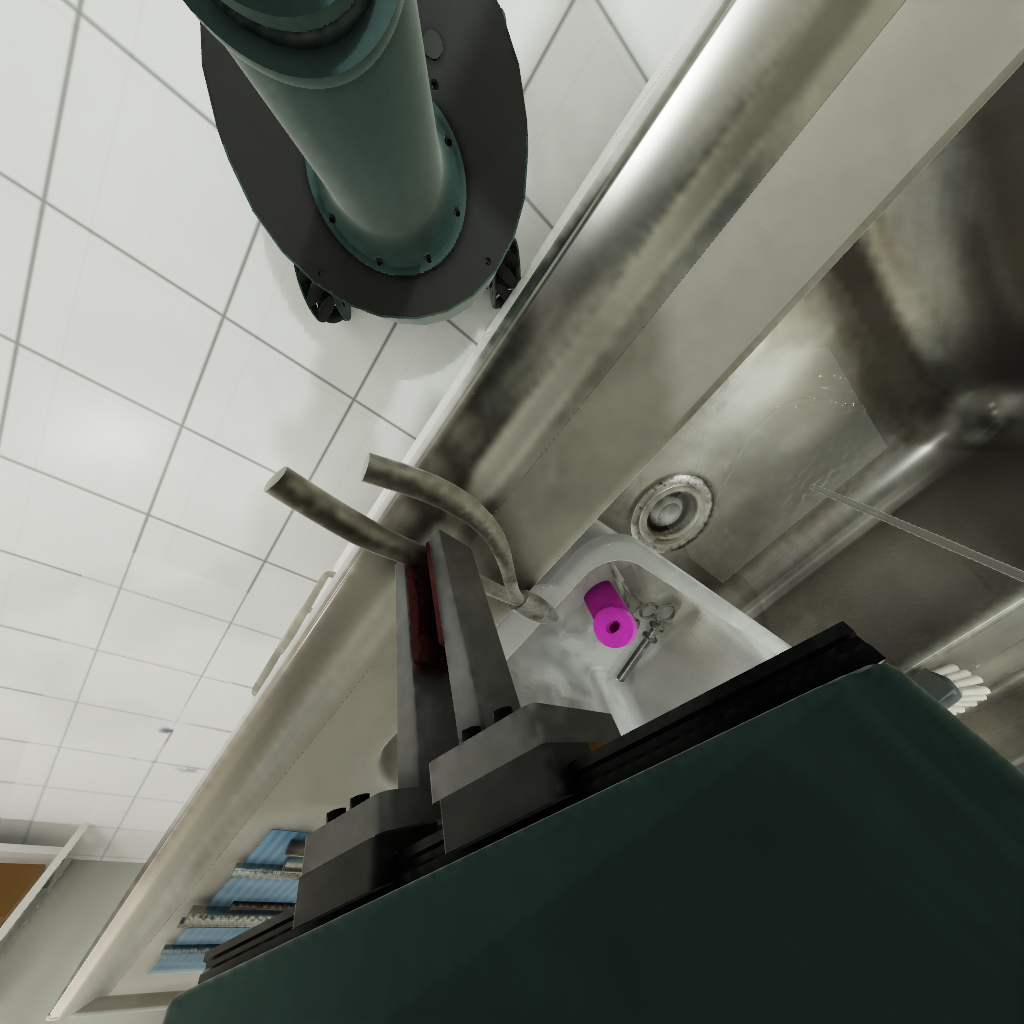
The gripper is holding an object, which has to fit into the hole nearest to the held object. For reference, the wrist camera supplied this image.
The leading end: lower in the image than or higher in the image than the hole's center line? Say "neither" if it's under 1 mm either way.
Higher

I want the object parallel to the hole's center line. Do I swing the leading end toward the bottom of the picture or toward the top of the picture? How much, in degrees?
Up, 14.4°
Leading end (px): (553, 618)
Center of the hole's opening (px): (612, 627)
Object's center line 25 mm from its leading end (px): (529, 605)
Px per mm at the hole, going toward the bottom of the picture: 1.2
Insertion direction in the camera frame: [0.48, 0.28, 0.83]
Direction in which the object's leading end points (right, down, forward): [0.58, 0.49, 0.65]
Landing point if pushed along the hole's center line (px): (611, 620)
